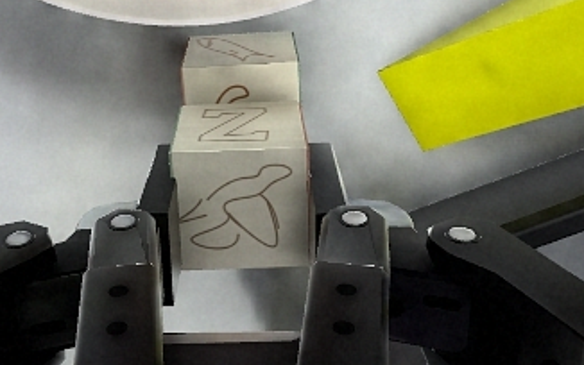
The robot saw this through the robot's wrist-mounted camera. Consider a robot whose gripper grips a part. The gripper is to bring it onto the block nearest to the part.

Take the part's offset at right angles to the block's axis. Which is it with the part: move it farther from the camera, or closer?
Move it closer to the camera, 9.2 mm.
